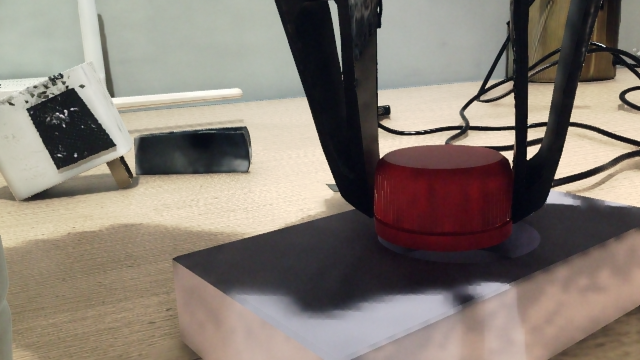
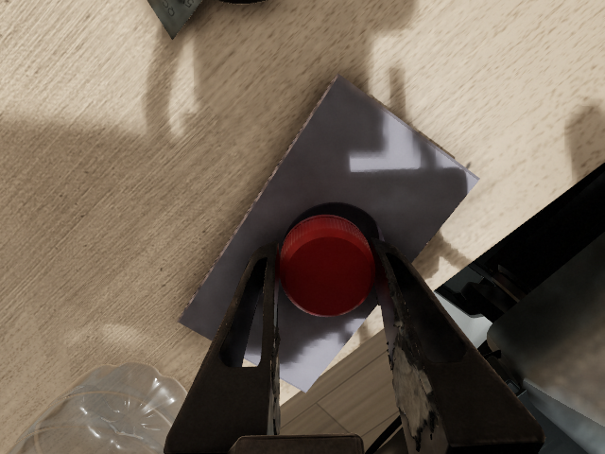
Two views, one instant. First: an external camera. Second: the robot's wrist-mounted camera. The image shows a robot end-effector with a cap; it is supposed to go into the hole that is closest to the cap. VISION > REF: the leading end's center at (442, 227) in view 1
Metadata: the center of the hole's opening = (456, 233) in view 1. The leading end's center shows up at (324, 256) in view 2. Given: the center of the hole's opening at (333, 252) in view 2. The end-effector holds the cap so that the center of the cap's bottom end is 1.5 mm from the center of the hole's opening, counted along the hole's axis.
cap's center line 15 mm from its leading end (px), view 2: (327, 274)
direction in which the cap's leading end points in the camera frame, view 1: [0.05, 0.97, 0.24]
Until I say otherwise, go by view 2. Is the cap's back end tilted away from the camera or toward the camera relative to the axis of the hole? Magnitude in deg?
0°
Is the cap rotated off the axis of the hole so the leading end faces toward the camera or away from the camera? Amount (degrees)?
0°
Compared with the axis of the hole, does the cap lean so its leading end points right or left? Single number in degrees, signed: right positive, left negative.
0
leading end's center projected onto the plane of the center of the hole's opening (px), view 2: (324, 255)
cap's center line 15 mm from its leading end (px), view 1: (442, 164)
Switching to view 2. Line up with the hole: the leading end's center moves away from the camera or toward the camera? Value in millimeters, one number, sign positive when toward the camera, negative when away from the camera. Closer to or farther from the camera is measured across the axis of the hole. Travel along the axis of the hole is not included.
0.3
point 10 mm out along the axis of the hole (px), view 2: (336, 263)
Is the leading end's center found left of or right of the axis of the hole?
left
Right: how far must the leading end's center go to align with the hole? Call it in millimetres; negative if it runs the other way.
3.3
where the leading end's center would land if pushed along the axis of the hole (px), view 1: (442, 233)
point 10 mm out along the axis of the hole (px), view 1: (456, 191)
